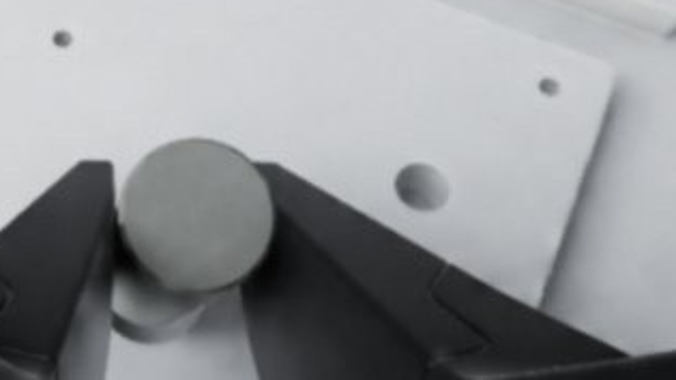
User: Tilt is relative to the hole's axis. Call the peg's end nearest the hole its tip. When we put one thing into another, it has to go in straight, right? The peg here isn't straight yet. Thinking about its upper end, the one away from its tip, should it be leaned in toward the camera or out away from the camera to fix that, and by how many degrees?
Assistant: Out away from the camera, 14.7 degrees.
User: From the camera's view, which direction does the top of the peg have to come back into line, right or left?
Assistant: Left
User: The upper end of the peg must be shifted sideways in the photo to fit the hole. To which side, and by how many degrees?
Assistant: Left, 5.3°
